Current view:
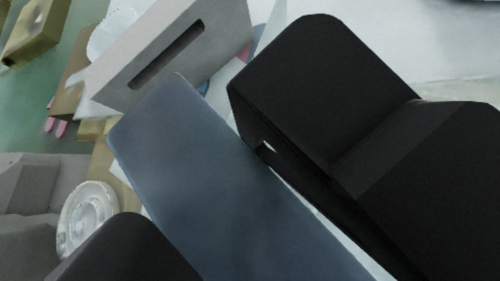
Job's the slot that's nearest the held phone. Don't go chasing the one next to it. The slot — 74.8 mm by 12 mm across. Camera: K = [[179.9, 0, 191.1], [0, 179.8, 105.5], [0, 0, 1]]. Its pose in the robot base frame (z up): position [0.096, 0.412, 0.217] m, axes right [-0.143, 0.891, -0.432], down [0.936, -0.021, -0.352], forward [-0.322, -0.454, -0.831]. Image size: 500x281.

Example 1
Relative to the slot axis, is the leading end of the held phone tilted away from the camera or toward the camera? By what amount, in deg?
toward, 11°
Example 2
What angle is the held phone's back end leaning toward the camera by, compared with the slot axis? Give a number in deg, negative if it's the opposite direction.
-11
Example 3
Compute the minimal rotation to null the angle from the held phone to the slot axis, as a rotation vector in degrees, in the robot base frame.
[8, -9, -4]
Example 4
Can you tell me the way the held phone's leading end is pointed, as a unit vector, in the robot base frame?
[-0.68, -0.71, 0.21]
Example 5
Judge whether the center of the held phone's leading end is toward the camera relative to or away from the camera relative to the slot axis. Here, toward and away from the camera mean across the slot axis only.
away
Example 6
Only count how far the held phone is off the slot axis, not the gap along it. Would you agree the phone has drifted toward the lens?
No
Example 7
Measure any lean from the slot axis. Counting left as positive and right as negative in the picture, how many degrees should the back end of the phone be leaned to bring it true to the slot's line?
7°
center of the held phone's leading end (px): (139, 103)
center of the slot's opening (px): (166, 57)
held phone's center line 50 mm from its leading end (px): (181, 158)
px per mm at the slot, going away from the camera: 1.1
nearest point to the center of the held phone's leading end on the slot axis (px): (177, 72)
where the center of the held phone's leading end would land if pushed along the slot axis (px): (130, 85)
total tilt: 13°
